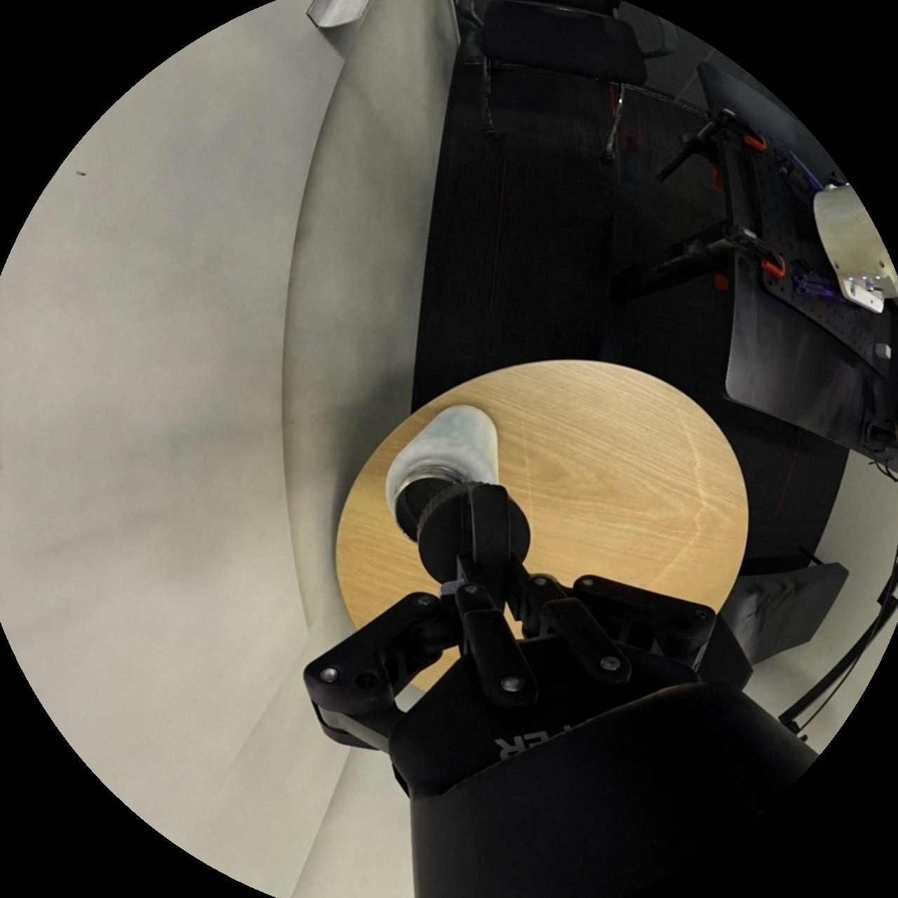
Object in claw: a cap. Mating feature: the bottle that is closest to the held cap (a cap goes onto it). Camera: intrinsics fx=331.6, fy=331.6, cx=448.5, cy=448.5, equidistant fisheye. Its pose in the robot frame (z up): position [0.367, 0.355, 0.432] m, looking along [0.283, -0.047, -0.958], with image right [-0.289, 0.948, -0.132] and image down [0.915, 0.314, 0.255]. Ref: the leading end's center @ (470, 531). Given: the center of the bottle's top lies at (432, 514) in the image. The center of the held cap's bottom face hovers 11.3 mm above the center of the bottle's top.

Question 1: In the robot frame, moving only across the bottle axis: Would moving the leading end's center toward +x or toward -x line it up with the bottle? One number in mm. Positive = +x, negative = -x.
3.0
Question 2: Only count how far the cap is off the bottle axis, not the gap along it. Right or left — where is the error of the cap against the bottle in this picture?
Right
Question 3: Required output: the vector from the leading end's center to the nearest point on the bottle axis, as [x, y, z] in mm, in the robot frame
[3.0, -27.2, 0.0]
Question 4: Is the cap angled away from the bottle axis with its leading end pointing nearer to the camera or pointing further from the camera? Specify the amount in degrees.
8 deg further
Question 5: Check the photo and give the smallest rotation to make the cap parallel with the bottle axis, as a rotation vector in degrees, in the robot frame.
[11, 9, 0]
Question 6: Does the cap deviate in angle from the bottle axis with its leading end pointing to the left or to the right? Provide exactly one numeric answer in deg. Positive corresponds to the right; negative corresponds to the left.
-12
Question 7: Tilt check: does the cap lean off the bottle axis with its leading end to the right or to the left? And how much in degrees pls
12 deg left
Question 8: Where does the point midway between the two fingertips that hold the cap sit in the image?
(485, 567)
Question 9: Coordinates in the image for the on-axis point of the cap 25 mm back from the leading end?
(477, 548)
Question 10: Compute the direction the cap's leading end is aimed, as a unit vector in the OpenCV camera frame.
[-0.10, -0.17, 0.98]
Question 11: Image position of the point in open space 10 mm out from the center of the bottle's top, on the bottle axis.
(430, 521)
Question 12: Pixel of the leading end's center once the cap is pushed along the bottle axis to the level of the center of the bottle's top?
(471, 523)
